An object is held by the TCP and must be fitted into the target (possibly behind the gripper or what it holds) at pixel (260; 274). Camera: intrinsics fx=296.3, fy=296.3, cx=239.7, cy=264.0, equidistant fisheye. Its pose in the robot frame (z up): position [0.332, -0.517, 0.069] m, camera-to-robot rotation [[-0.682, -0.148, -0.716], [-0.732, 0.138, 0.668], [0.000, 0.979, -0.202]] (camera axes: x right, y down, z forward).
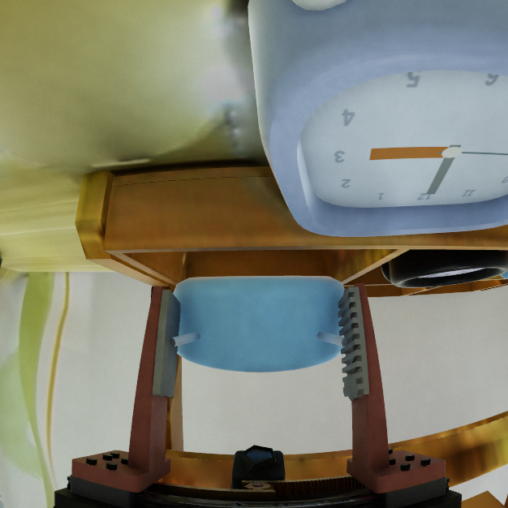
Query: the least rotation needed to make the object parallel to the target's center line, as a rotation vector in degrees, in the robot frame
[5, 6, 0]
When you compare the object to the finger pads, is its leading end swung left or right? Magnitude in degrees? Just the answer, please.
0°
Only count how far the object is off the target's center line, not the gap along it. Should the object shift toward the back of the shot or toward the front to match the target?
Toward the back
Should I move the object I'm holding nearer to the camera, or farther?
I should move it farther.
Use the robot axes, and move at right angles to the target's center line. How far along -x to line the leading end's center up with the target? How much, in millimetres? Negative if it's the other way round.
21.2
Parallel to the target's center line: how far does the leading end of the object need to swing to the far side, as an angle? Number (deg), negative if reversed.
8
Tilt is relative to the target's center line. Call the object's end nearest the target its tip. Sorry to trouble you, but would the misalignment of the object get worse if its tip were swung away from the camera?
No
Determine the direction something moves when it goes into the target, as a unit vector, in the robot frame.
[0.00, 0.00, -1.00]
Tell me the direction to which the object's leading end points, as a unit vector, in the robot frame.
[0.10, -0.09, -0.99]
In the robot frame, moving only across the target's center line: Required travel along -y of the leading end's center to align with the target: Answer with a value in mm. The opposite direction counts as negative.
-16.7
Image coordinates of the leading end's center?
(259, 277)
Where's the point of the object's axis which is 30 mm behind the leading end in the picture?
(259, 335)
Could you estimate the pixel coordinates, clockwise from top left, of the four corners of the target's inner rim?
(121, 252), (400, 249), (333, 285), (183, 287)
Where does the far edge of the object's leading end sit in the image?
(259, 279)
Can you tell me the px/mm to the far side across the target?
0.3
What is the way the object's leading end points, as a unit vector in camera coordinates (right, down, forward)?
[-0.01, -1.00, 0.07]
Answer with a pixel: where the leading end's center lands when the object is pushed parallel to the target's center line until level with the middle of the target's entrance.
(259, 265)
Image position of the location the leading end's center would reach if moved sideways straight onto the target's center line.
(260, 284)
